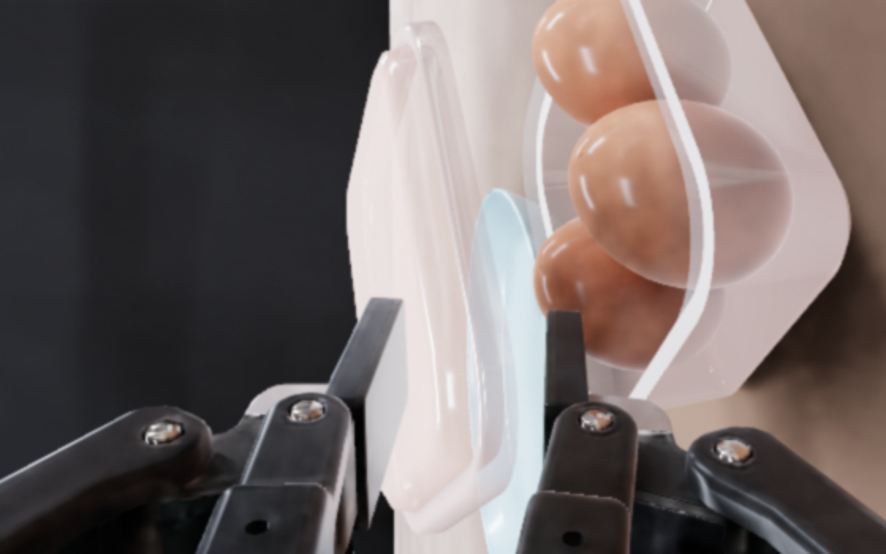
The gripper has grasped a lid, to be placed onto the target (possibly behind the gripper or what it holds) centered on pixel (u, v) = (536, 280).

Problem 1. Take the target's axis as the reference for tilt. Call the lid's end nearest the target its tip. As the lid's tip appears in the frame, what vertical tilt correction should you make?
Tip tilted down
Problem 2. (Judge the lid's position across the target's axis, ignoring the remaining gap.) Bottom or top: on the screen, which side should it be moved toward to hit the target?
bottom
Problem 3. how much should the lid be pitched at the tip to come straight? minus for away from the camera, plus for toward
+6°
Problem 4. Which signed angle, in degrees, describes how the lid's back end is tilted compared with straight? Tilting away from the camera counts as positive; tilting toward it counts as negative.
-6°
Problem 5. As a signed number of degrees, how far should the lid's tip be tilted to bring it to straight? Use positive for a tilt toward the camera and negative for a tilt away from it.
+6°
